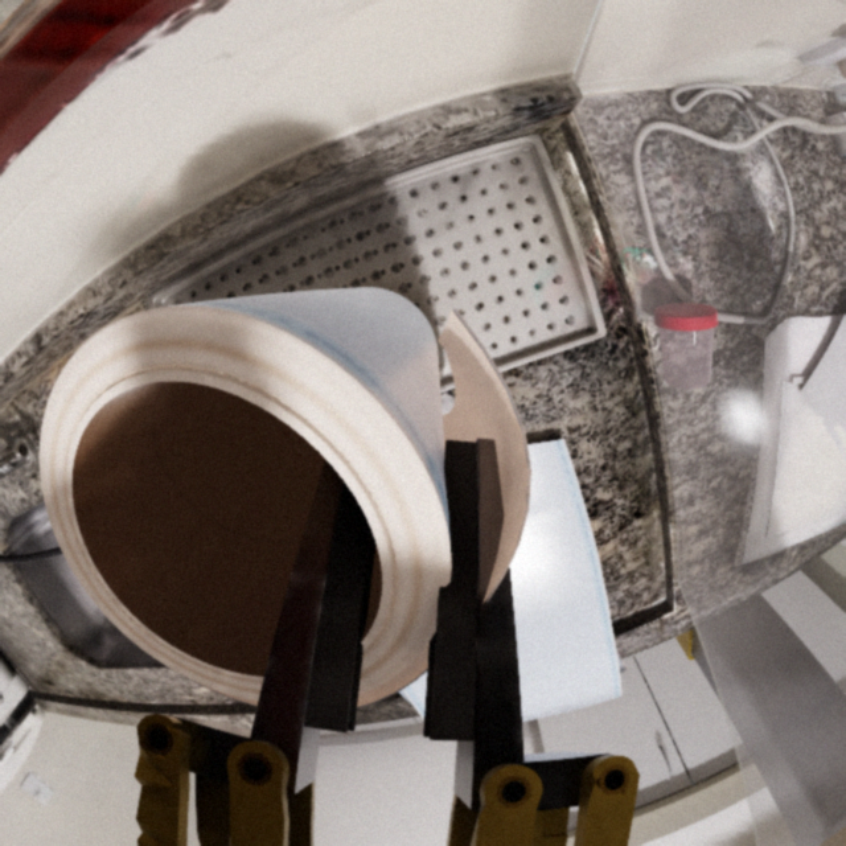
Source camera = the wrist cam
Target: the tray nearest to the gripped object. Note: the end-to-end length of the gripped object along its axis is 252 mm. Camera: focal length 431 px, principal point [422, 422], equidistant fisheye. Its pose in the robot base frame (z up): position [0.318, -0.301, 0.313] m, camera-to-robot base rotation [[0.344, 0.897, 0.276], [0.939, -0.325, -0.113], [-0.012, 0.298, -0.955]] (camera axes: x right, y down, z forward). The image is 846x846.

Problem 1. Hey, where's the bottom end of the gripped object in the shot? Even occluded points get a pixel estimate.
[367, 359]
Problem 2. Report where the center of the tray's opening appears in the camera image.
[359, 305]
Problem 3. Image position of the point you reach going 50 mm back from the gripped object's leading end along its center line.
[356, 372]
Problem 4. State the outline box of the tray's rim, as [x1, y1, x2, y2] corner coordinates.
[152, 140, 597, 466]
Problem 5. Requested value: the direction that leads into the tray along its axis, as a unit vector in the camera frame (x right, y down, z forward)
[0.01, -0.30, 0.95]
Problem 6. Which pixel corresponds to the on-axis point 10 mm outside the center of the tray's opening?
[357, 305]
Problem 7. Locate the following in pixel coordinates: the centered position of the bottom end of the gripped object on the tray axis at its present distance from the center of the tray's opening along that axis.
[355, 306]
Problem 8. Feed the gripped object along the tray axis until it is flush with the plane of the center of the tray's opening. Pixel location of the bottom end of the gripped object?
[371, 355]
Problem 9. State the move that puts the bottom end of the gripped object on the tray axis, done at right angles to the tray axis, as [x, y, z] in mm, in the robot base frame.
[-40.1, 5.8, 0.0]
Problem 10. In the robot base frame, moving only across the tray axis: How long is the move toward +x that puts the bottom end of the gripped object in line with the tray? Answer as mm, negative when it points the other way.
-40.1
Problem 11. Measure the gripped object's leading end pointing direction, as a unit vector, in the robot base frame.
[0.00, 0.01, -1.00]
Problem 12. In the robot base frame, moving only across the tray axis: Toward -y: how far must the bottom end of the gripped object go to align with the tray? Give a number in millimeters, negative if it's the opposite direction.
-5.8
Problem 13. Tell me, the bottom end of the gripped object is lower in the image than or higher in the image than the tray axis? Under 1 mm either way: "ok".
lower
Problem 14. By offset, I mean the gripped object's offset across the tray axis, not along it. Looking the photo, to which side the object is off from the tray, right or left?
Right
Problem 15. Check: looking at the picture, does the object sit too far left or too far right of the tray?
Too far right
